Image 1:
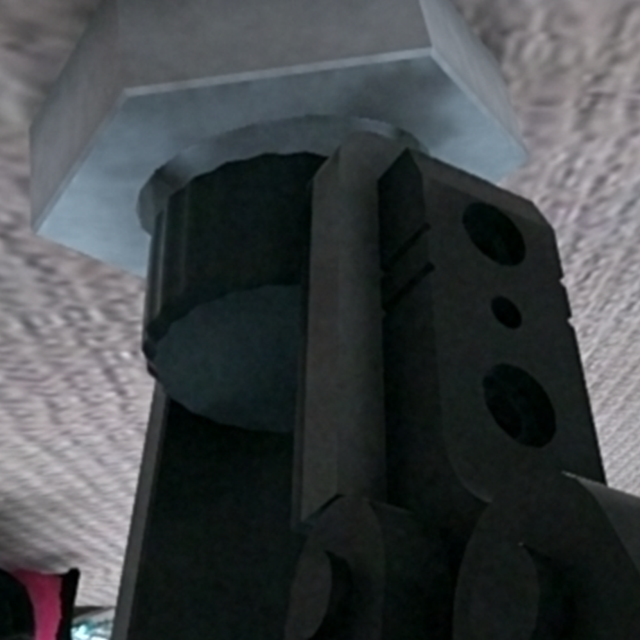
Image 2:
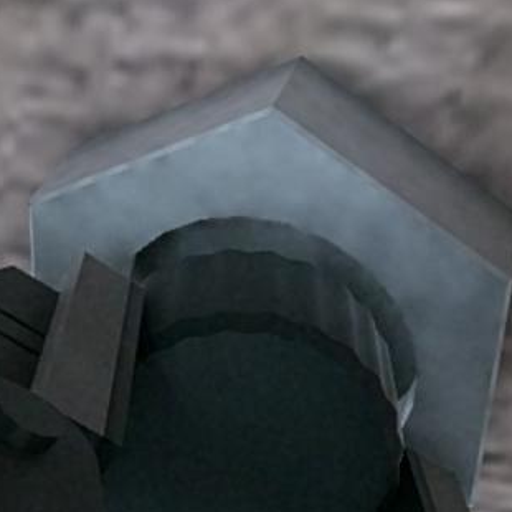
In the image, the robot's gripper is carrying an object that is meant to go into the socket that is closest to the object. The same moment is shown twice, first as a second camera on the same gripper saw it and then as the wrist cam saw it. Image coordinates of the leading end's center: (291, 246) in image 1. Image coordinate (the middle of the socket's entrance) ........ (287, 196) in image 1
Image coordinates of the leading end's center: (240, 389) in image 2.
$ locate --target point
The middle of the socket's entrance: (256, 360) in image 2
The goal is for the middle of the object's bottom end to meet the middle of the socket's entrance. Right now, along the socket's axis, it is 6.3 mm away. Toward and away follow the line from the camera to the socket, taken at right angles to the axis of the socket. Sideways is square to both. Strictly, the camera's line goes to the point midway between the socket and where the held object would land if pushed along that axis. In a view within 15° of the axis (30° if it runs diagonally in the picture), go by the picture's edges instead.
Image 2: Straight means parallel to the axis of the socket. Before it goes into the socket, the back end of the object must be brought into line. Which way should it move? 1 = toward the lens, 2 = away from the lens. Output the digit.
2
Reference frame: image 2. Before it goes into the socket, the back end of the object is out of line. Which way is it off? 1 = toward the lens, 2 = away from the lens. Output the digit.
1
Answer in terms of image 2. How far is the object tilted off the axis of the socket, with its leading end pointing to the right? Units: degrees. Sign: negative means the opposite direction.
-11
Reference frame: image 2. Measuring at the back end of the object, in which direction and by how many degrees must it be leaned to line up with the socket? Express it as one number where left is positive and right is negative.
+11°
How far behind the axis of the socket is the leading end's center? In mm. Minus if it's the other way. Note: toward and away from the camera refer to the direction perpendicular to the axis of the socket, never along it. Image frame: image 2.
-0.4
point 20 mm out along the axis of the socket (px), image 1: (315, 363)
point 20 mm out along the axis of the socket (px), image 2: (206, 474)
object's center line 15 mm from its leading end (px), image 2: (239, 466)
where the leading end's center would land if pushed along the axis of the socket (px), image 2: (255, 356)
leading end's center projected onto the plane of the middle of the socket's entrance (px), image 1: (283, 197)
